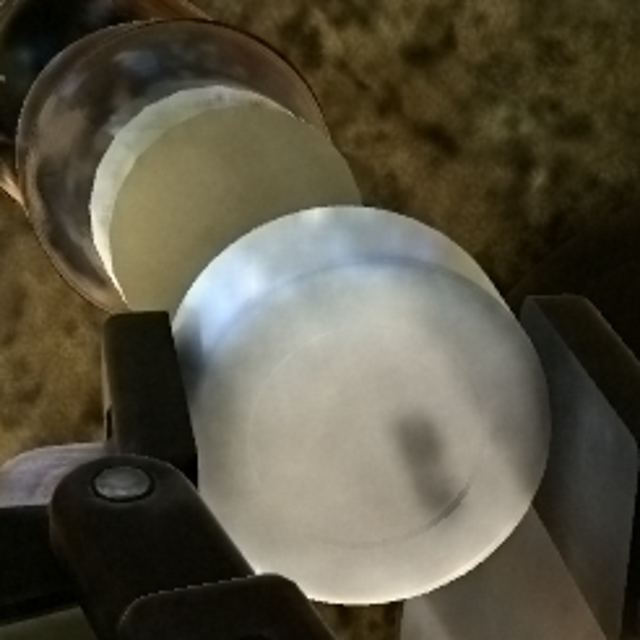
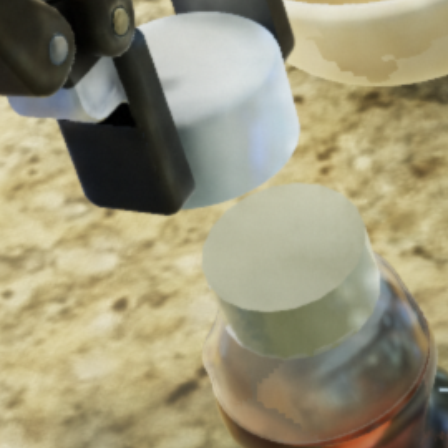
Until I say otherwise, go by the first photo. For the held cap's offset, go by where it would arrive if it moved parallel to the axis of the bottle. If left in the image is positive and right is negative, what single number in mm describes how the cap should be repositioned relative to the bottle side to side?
+4 mm
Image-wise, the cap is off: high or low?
Low
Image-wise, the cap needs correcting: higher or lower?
Higher
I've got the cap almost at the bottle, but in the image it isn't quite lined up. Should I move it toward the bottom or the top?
top
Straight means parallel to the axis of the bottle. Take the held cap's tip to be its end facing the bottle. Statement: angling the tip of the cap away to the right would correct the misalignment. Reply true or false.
false
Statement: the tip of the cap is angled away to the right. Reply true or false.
true
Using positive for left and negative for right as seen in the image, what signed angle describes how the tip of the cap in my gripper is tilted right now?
-8.9°
